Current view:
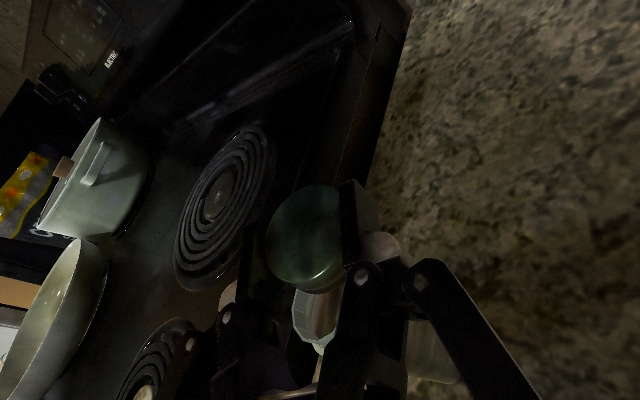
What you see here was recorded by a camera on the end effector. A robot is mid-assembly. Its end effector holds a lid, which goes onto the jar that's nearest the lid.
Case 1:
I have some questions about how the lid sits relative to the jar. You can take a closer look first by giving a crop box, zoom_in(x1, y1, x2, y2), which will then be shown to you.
zoom_in(250, 130, 520, 400)
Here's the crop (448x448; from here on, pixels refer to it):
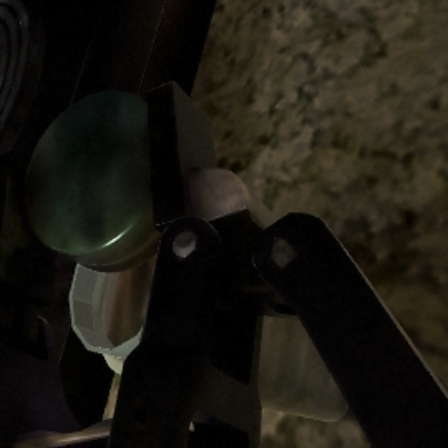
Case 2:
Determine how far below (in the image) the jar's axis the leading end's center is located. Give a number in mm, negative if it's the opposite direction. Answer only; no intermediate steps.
-25
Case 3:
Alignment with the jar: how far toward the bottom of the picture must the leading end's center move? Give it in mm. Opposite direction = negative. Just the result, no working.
25
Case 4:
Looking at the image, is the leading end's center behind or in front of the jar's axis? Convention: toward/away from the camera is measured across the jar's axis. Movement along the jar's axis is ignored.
In front
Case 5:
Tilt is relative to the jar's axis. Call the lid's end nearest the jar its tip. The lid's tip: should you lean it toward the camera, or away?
toward
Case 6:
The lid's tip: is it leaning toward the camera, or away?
away
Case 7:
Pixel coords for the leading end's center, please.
[121, 189]
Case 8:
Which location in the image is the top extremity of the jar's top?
[139, 222]
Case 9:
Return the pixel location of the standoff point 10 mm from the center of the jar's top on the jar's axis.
[89, 275]
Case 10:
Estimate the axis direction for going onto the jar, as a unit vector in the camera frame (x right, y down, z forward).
[0.69, 0.42, 0.59]
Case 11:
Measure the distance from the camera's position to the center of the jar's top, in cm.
18.1 cm
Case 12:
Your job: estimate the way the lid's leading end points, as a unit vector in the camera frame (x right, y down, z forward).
[0.54, 0.43, 0.72]
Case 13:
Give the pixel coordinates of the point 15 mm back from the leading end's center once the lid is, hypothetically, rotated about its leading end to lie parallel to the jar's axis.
[80, 168]
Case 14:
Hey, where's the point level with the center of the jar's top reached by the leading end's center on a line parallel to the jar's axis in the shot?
[166, 211]
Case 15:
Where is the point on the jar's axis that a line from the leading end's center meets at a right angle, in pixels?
[66, 267]
